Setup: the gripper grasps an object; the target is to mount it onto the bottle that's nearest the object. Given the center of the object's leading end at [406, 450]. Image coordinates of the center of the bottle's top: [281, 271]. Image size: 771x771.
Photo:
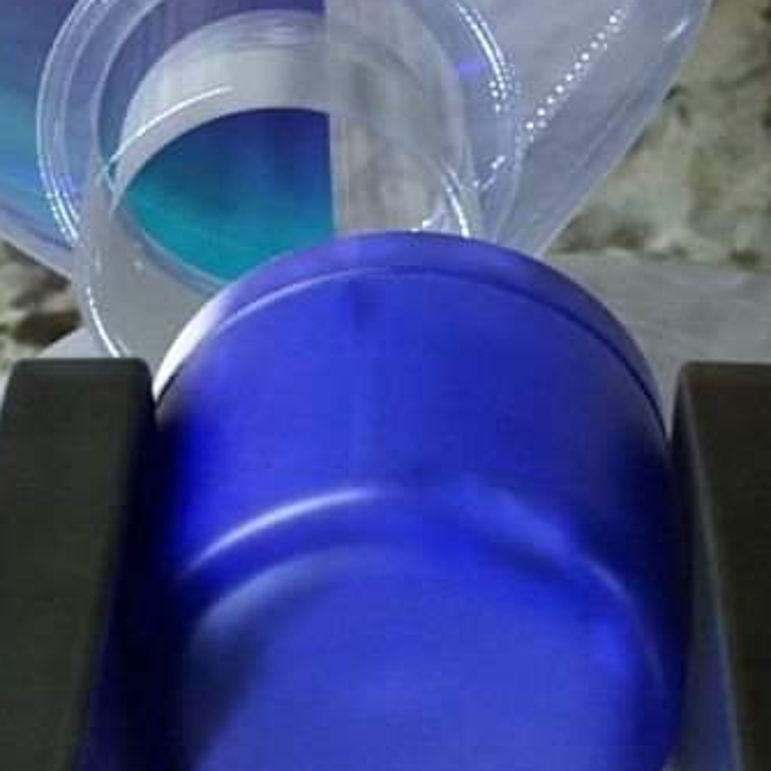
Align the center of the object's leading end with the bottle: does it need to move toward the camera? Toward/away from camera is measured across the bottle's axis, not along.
Yes
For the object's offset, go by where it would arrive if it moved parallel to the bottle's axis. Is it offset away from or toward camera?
Away
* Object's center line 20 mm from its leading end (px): [402, 679]
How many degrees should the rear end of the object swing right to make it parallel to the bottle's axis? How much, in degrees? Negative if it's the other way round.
3.2
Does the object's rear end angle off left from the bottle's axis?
Yes
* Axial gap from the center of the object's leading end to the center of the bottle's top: 9.5 mm
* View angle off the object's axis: 36.6°
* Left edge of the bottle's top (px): [71, 280]
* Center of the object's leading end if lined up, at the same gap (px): [281, 347]
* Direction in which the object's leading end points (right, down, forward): [0.00, -0.59, 0.81]
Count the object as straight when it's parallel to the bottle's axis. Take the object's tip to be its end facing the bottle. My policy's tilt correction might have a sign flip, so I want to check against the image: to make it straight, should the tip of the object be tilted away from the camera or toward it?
The tip should be tilted away from the camera.
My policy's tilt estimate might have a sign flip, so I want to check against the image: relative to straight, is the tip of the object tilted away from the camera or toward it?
The tip is tilted toward the camera.
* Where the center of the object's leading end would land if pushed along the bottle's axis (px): [399, 371]
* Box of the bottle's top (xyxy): [72, 79, 488, 447]
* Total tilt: 5.8°
